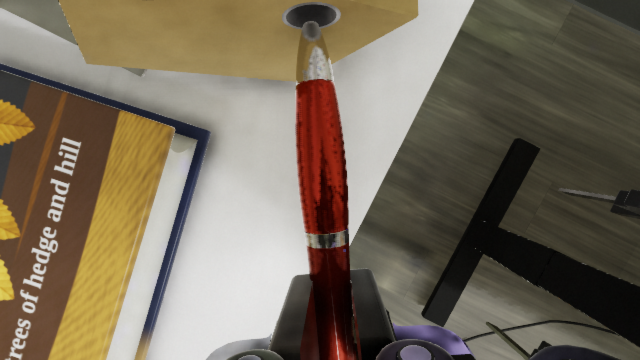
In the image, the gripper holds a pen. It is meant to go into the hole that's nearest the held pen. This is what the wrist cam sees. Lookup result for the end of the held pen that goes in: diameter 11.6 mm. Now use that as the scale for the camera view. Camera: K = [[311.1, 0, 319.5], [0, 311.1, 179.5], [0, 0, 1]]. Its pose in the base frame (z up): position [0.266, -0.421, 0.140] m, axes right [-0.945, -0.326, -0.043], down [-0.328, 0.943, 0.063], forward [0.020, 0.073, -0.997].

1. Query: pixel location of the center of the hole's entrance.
(311, 17)
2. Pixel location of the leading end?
(310, 23)
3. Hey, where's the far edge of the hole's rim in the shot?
(311, 28)
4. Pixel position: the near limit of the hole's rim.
(310, 4)
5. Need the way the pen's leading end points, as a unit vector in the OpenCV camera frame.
[-0.08, -0.99, -0.08]
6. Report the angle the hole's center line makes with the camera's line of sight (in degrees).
66
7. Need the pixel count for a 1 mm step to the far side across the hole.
1.9
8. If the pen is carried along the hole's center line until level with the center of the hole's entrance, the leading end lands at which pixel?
(310, 21)
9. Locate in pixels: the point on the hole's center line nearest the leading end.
(311, 19)
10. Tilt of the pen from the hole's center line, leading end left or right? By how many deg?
1 degree left
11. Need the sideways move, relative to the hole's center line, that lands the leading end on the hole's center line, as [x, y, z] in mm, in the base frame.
[-0.4, -0.2, 2.3]
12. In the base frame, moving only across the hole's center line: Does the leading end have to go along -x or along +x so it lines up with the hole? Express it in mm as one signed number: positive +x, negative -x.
-0.4
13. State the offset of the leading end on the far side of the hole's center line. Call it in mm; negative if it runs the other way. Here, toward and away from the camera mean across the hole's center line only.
2.3
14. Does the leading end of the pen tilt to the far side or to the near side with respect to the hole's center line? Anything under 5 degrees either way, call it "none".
none
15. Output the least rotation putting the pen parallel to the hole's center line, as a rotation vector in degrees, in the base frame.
[1, 1, -1]
